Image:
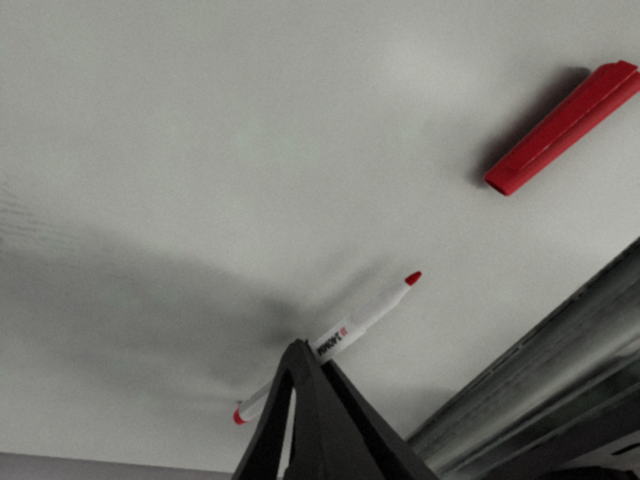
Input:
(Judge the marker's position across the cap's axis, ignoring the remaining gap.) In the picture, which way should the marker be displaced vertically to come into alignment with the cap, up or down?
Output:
Up
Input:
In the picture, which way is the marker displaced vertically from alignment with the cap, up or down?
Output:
Down
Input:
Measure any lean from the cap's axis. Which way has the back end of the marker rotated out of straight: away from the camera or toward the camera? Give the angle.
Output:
Toward the camera, 4°
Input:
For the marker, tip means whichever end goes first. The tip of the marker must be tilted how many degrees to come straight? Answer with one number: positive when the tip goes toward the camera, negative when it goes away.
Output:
+4°
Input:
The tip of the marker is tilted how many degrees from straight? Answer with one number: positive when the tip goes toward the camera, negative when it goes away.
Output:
-4°
